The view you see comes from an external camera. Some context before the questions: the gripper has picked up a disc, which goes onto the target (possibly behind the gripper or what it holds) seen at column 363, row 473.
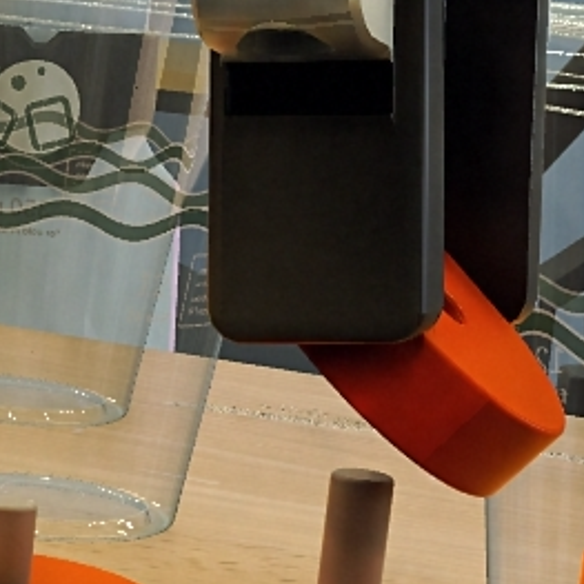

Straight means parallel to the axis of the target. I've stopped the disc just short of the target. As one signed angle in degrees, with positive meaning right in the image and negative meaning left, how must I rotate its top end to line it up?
-39°
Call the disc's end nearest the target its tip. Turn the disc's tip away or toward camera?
toward
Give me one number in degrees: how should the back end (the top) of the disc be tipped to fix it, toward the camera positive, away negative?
-8°
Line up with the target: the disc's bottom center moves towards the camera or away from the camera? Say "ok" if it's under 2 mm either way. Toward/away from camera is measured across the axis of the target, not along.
Away
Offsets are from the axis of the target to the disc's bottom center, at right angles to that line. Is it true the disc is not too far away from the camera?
Yes
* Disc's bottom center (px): [370, 363]
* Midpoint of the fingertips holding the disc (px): [382, 343]
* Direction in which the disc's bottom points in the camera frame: [-0.69, 0.65, 0.31]
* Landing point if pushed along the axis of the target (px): [354, 487]
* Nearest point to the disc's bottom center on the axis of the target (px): [378, 352]
